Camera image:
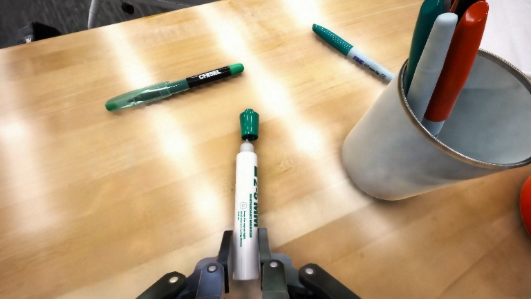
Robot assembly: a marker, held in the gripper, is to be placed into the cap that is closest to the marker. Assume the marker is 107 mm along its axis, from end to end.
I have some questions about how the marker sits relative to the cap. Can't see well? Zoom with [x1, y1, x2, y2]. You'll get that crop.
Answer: [200, 100, 300, 200]
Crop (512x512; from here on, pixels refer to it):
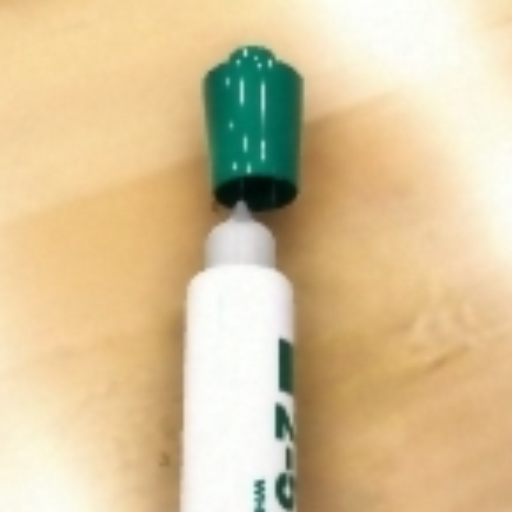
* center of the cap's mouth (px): [255, 194]
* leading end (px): [240, 201]
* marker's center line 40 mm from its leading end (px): [239, 428]
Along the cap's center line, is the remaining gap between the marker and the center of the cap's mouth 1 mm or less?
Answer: yes
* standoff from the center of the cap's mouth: 0.06 cm
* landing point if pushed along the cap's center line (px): [240, 198]
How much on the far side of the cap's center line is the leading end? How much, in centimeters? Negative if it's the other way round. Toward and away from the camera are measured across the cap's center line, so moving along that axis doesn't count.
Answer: 0.15
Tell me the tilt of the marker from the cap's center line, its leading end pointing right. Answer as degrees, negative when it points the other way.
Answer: 1
